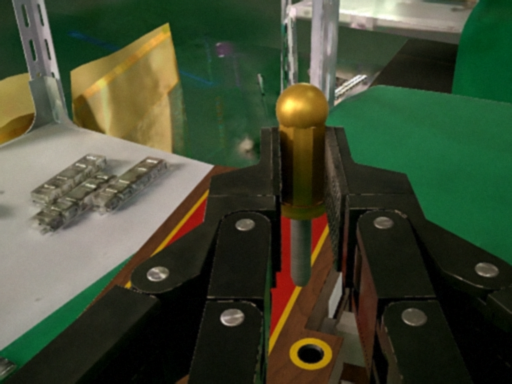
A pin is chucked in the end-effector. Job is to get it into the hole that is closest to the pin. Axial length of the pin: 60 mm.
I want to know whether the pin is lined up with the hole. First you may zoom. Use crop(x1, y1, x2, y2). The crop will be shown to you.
crop(210, 174, 420, 384)
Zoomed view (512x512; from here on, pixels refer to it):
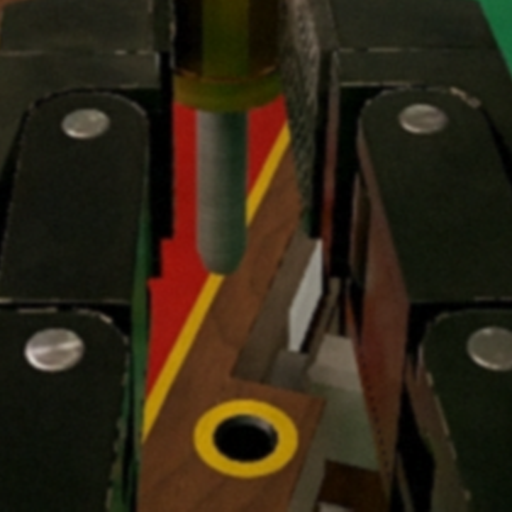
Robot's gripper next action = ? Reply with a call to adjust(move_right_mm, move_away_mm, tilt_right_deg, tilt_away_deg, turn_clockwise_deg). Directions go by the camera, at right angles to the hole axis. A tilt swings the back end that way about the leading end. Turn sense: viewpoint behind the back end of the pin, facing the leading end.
adjust(2.7, -5.8, -1, -8, 0)
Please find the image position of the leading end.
(221, 268)
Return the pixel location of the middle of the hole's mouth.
(245, 437)
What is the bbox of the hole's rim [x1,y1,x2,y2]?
[217, 416, 274, 459]
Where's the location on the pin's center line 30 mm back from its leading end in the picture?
(223, 40)
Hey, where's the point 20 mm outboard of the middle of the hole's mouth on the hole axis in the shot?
(244, 316)
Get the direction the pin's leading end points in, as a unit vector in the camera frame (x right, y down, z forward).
[0.02, 0.92, 0.38]
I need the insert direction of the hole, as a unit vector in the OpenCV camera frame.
[0.05, 0.86, 0.51]
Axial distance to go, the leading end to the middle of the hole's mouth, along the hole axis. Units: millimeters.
23 mm
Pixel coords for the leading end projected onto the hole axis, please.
(244, 299)
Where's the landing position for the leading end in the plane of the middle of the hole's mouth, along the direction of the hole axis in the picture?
(224, 404)
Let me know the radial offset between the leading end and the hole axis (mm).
6 mm
